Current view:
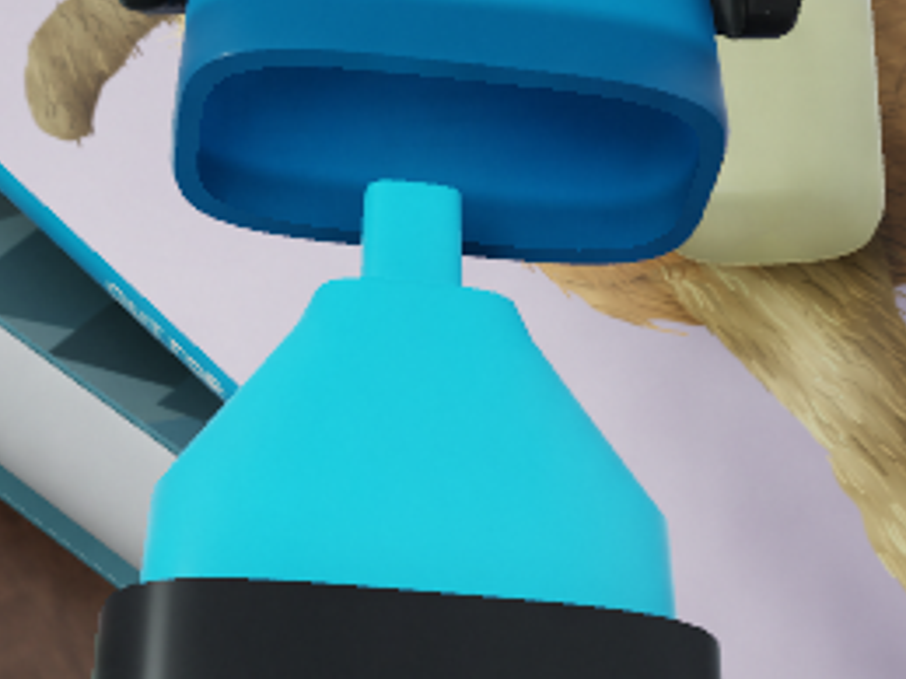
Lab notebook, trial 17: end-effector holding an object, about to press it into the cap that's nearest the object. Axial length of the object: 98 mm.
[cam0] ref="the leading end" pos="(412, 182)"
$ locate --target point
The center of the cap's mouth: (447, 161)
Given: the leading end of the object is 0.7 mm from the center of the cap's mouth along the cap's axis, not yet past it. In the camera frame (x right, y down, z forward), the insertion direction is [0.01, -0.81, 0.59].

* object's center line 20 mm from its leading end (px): (406, 547)
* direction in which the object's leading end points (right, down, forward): [0.02, -0.88, 0.48]
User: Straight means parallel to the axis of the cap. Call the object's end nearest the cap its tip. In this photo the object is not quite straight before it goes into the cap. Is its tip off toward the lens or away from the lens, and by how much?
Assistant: Toward the lens, 8°
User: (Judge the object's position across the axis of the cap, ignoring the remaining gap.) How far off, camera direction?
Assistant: 0.7 mm too far from the camera.
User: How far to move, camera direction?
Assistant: 0.7 mm toward the camera.
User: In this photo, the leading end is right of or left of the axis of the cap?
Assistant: left
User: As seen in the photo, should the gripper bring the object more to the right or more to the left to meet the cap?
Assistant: It should bring it more to the right.
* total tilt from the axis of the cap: 8°
